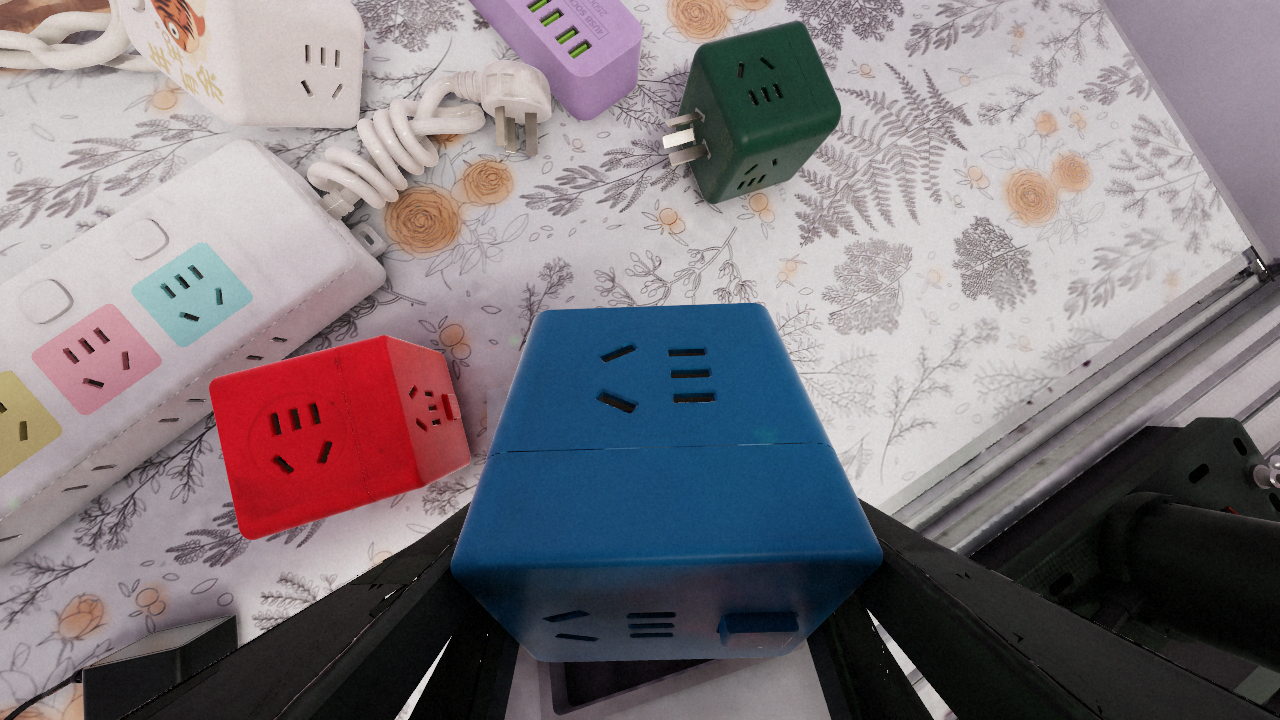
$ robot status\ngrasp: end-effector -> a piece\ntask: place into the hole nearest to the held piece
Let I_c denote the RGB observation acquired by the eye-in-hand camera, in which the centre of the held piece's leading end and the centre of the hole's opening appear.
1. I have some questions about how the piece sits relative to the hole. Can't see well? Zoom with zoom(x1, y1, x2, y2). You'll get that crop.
zoom(380, 240, 860, 720)
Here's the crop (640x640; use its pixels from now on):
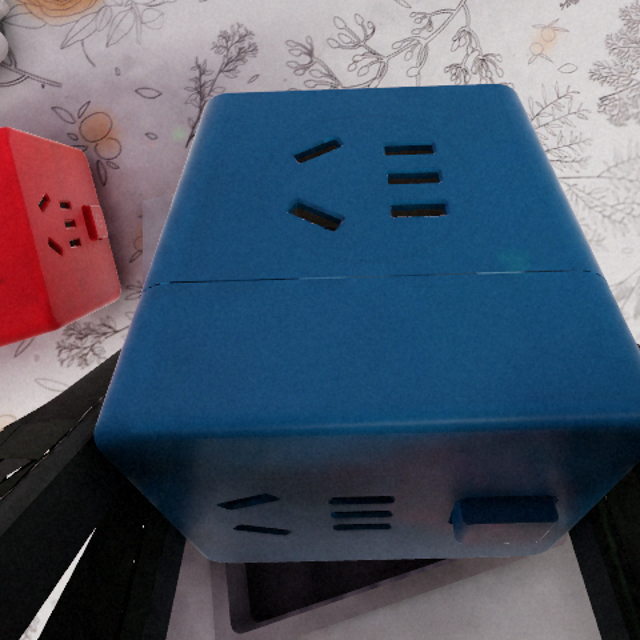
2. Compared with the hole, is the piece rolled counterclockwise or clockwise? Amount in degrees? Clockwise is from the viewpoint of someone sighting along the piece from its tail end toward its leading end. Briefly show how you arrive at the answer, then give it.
Across its leading end, its midline runs from (240, 395) to (498, 388)
Matched to the hole, that would run from (239, 426) to (488, 359)
So it's rolled about 13° clockwise
Answer: 13 deg clockwise
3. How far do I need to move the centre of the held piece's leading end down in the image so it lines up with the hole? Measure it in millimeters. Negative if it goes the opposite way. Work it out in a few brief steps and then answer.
Leading end at (369, 391), hole at (354, 407)
Gap along the axis ≈ 9.5 mm
Pushed straight in, it lands at (369, 402)
Its miss has a component of 5.8 px up in the image
Scale that way ≈ 4.7 px/mm
Offset = 5.8 / 4.7 = 1.2 mm
Answer: 1.2
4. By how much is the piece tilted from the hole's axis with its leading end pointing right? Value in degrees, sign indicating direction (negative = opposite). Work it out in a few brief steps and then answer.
Leading end at (369, 391)
50 mm back along its center line: (368, 245)
If it were straight, that would be at (366, 301)
The difference has a component of 3.7 px right
At about 6.91 px/mm, that's 3.7 / 6.91 = 0.5 mm
Its tail end leans asin(0.5 / 50) = 1° that way, so its leading end points left
Answer: -1
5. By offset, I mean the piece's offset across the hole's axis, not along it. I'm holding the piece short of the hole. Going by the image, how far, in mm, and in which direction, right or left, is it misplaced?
3.5 mm, right
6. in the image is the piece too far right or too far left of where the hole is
too far right
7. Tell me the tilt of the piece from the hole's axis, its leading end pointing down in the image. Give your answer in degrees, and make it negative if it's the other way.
10
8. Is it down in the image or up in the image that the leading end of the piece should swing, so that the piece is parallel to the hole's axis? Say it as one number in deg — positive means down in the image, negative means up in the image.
-10
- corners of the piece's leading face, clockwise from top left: (256, 281), (471, 275), (538, 557), (216, 565)
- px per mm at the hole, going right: 4.3
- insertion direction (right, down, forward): [0.04, 0.62, 0.79]
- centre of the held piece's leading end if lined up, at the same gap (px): (353, 398)
